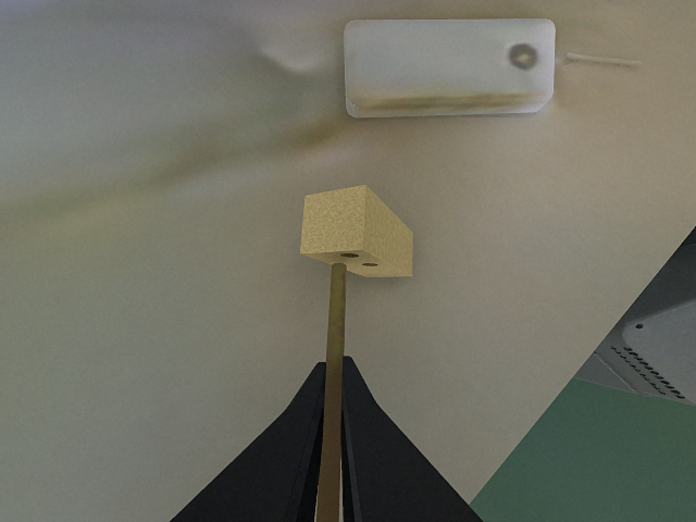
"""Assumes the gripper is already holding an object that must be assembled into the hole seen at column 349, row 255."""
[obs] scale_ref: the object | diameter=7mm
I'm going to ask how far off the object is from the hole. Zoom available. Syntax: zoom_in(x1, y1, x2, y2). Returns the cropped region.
zoom_in(290, 230, 400, 340)
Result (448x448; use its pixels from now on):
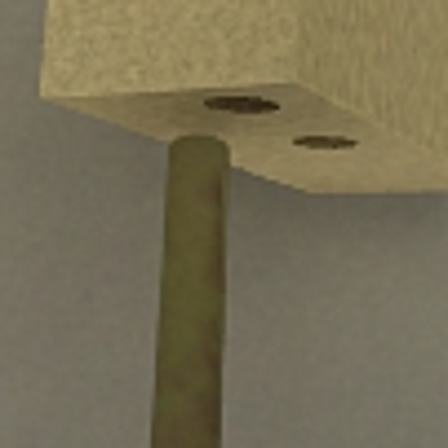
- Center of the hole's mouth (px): (241, 105)
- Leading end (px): (199, 147)
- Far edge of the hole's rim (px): (240, 112)
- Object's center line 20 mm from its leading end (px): (191, 314)
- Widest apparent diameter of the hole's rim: 77 px
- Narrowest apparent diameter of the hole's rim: 16 px
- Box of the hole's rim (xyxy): [203, 96, 280, 113]
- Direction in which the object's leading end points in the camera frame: [0.02, -0.87, 0.49]
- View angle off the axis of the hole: 77.9 degrees
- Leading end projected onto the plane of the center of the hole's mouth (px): (200, 118)
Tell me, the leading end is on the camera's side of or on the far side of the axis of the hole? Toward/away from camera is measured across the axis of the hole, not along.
Far side
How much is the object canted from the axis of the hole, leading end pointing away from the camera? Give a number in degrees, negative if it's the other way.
18.6
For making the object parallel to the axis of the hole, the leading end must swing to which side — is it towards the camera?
Yes
